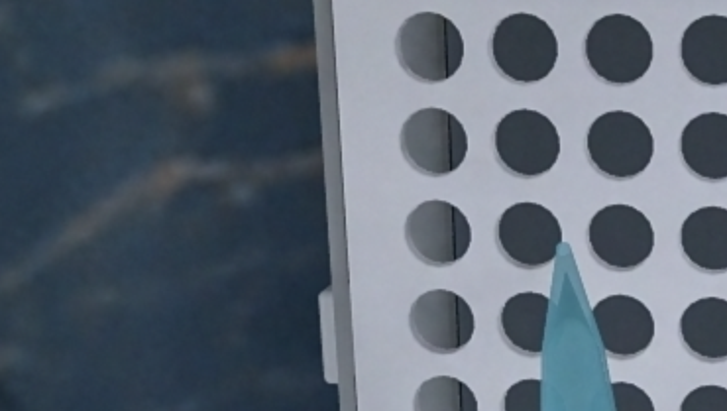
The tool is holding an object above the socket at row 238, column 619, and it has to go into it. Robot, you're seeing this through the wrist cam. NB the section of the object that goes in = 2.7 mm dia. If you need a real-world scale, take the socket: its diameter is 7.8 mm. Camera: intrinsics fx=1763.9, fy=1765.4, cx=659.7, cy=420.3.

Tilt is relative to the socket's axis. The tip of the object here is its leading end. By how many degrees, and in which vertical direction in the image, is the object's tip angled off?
5.9° up
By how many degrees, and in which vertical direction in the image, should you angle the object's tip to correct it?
5.9° down
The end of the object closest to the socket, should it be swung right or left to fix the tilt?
It should be swung right.
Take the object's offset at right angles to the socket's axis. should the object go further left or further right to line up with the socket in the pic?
further right
